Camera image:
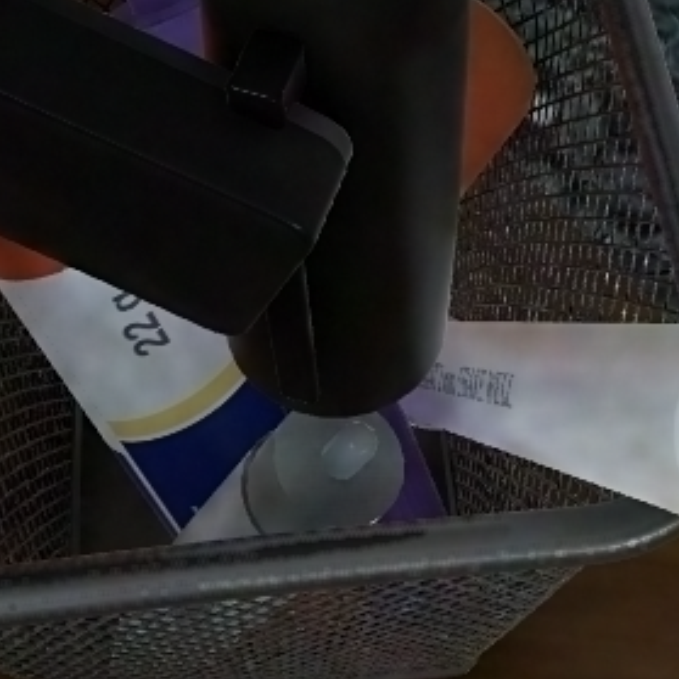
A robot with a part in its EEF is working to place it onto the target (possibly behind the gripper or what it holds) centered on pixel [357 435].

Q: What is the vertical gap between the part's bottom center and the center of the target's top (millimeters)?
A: 22.2 mm
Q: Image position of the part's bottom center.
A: (336, 318)
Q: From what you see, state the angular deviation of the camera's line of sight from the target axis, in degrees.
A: 25 deg
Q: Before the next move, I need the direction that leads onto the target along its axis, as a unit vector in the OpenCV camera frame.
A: [-0.05, 0.56, 0.83]
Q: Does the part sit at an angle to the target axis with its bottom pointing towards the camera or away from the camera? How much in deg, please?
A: away, 1 deg
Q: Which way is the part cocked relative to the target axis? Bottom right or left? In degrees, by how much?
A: 0 deg
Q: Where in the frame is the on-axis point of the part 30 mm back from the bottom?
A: (335, 93)
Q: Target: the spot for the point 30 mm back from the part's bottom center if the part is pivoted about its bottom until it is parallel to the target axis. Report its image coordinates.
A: (335, 84)
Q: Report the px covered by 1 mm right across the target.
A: 10.2
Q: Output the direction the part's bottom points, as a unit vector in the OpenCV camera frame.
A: [-0.05, 0.54, 0.84]
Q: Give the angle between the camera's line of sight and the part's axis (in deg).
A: 29 deg
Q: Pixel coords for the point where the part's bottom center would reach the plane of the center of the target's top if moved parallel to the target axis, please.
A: (336, 431)
